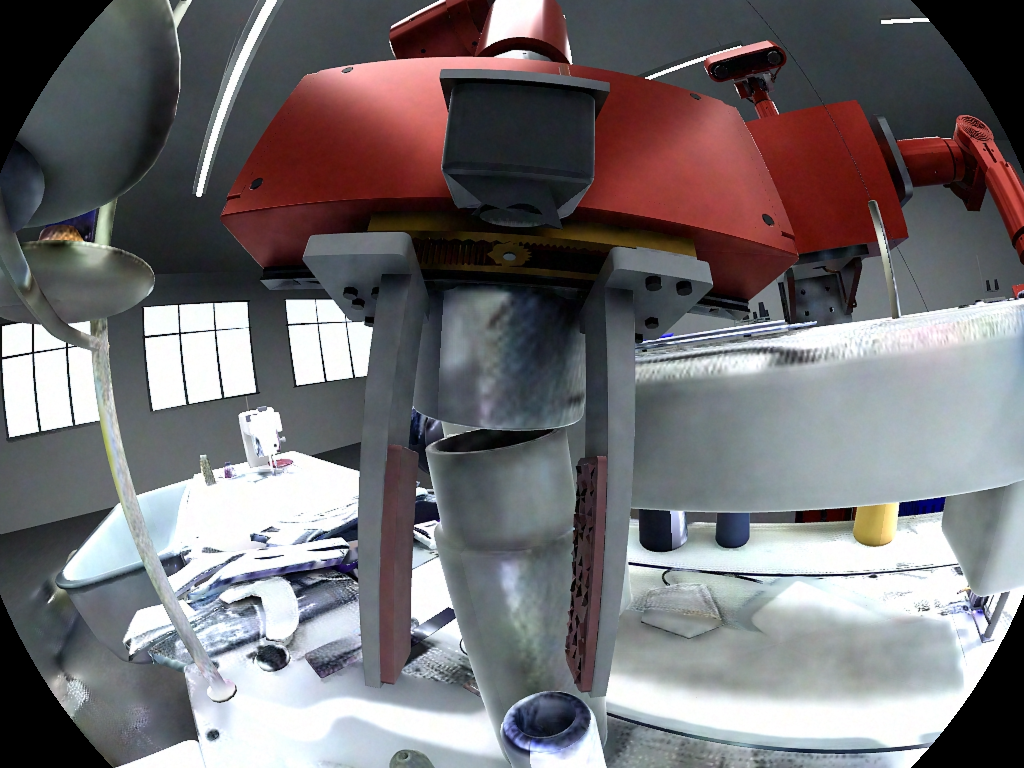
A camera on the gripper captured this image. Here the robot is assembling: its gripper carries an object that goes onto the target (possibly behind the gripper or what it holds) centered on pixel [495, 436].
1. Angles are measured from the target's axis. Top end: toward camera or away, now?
toward
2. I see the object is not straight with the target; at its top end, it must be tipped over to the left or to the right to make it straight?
It must be tipped to the left.
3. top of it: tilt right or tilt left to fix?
left
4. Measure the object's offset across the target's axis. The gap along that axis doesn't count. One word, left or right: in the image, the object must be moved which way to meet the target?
left
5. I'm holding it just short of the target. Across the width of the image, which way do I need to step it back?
To the left.
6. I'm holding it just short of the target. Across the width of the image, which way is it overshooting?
To the right.
